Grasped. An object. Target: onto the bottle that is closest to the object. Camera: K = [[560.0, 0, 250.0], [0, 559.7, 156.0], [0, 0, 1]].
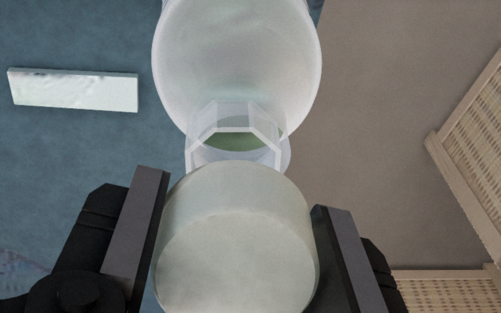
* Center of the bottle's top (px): [233, 166]
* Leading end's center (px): [234, 228]
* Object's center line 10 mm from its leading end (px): [235, 257]
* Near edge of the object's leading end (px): [231, 159]
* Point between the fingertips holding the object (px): [232, 241]
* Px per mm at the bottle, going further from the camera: 3.1
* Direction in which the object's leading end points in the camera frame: [-0.04, -0.44, 0.90]
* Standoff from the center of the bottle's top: 30 mm
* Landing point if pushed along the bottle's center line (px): [231, 142]
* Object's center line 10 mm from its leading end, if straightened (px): [235, 264]

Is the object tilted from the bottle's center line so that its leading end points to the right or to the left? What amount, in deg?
0 deg

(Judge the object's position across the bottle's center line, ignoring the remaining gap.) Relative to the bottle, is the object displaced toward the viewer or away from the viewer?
Toward the viewer

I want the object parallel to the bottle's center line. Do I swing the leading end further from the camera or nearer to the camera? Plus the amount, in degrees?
11 deg nearer

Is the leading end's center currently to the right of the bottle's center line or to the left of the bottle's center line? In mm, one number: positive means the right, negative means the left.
0
